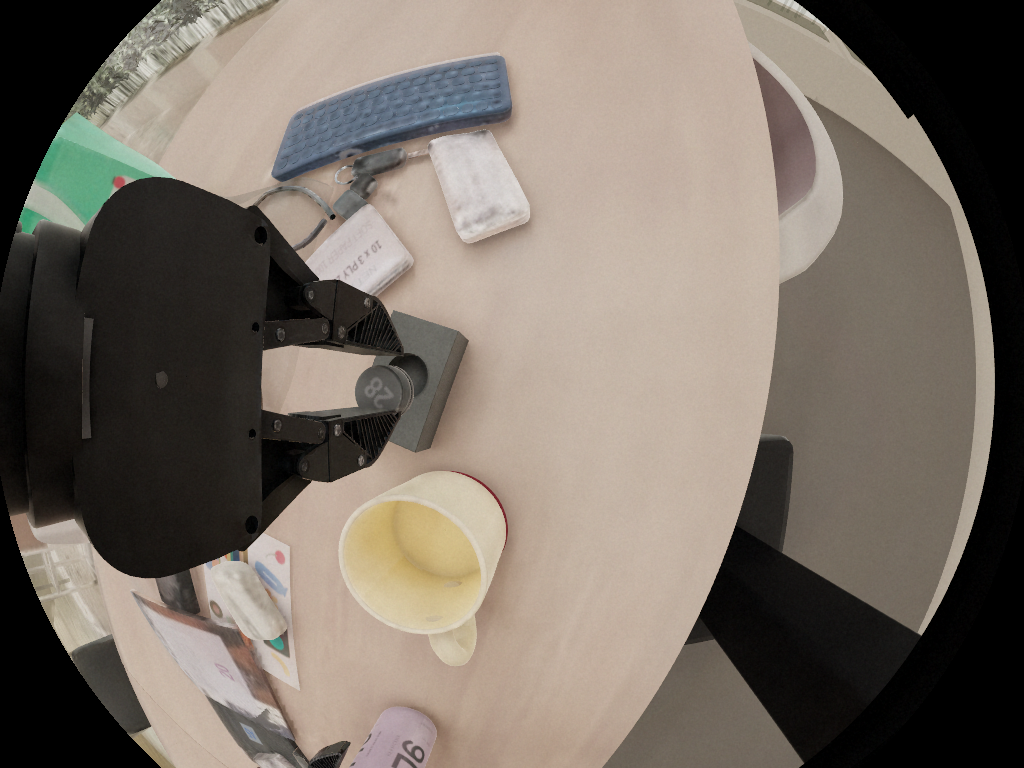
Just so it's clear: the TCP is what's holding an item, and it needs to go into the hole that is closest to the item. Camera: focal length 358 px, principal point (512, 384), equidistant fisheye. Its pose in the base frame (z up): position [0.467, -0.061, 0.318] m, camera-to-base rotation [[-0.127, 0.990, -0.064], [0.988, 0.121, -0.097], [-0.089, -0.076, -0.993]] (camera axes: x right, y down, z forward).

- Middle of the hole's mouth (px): (406, 375)
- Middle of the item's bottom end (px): (389, 392)
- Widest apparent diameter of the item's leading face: 53 px
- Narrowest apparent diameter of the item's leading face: 47 px
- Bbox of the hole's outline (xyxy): [385, 352, 427, 399]
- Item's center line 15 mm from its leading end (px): (379, 392)
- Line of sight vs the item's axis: 24°
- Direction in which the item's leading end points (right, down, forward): [0.07, 0.00, 1.00]
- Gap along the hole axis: 42.0 mm
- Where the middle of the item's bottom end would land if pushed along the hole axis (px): (414, 395)

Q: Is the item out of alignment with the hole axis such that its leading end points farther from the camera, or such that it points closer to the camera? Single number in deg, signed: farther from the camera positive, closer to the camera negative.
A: +2

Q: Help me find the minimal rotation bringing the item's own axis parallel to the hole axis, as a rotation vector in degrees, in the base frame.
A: [2, -4, 0]

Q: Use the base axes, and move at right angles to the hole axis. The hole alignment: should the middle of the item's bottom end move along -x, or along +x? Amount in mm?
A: -x, 12.5 mm

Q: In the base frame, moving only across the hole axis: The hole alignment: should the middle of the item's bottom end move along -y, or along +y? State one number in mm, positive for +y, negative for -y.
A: -8.7

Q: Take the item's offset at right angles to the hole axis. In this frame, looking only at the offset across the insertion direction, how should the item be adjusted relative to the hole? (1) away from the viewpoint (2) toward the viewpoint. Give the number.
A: 1

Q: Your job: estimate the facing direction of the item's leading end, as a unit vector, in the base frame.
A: [-0.07, -0.03, -1.00]

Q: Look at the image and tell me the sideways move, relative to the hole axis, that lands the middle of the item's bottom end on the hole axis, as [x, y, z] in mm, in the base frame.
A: [-12.5, -8.7, 0.0]

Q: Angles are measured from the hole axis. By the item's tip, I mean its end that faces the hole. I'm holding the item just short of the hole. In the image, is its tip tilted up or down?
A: Up

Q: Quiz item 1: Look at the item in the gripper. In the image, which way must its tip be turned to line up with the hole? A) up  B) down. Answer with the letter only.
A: B
